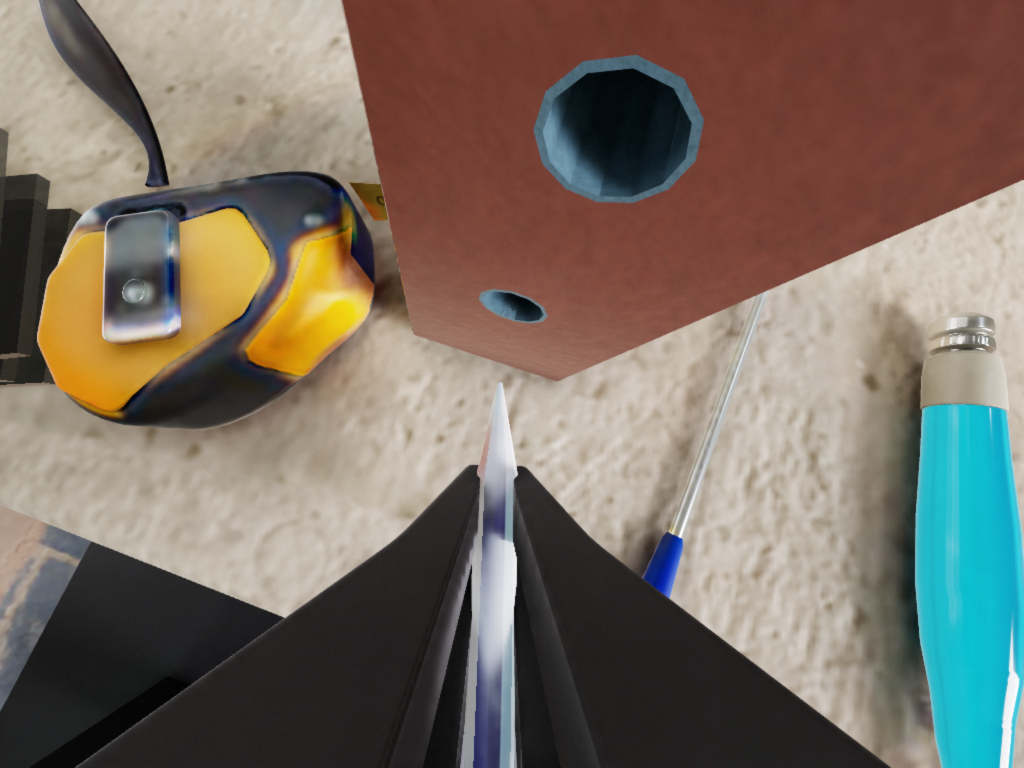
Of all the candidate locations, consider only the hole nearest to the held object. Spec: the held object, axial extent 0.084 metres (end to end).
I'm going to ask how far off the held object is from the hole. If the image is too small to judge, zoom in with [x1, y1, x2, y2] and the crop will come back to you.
[360, 250, 690, 580]
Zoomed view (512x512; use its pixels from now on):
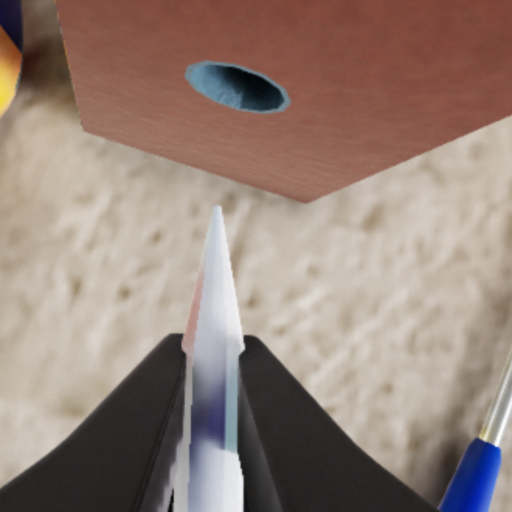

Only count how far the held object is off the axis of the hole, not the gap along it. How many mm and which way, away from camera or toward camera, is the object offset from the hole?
1.5 mm away from the camera.

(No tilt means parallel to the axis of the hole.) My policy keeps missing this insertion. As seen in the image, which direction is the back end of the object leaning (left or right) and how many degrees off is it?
Right, 14 degrees

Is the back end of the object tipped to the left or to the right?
right

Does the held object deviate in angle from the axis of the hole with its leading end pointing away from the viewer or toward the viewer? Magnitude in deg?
away, 8°

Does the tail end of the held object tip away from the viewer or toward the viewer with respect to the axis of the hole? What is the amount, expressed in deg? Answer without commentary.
toward, 8°

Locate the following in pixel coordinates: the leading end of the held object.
(217, 206)

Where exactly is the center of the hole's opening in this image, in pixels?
(237, 89)

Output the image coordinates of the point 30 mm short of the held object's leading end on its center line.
(209, 461)

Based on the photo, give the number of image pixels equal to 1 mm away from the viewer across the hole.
3.0

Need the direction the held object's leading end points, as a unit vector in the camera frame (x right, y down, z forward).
[0.02, -0.95, 0.31]

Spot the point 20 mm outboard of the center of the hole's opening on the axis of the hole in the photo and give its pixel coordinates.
(193, 235)

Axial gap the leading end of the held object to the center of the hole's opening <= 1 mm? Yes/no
no

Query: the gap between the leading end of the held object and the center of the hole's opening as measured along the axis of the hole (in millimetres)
15.4 mm

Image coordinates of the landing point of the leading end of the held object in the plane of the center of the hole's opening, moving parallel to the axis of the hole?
(248, 97)

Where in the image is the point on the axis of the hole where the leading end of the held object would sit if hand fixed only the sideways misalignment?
(204, 200)

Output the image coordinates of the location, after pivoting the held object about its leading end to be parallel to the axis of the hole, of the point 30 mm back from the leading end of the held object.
(147, 446)
